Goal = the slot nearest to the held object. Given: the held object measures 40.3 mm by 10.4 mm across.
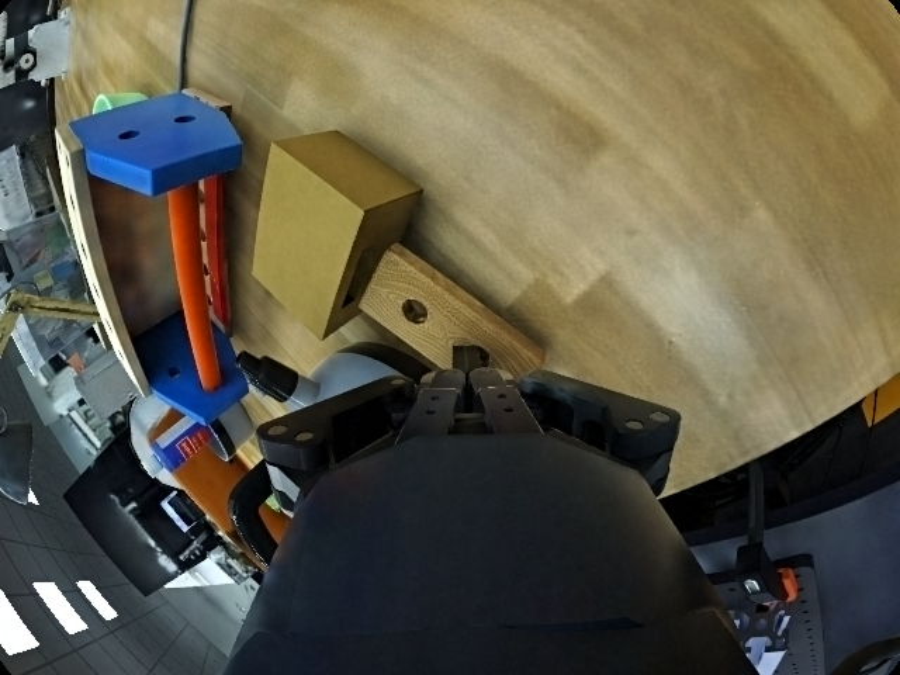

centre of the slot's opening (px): (358, 277)
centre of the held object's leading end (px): (375, 275)
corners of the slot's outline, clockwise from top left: (362, 249), (378, 242), (355, 299), (341, 309)
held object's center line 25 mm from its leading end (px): (416, 304)
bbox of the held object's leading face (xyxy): [356, 240, 396, 307]
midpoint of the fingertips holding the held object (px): (465, 365)
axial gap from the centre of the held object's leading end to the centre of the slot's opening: 6 mm
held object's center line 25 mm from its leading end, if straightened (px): (413, 307)
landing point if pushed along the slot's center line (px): (366, 267)

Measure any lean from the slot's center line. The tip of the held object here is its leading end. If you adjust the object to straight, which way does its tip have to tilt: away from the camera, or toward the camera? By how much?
Away from the camera, 7.3 degrees

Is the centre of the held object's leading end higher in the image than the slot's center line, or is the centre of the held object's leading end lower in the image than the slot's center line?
higher

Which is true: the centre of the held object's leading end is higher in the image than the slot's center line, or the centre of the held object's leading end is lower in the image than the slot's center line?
higher

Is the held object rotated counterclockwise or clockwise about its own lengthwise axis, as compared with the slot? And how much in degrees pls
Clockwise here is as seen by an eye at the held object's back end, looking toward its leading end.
3.3° clockwise

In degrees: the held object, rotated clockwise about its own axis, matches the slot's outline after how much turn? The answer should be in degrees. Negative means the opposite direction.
-3.3
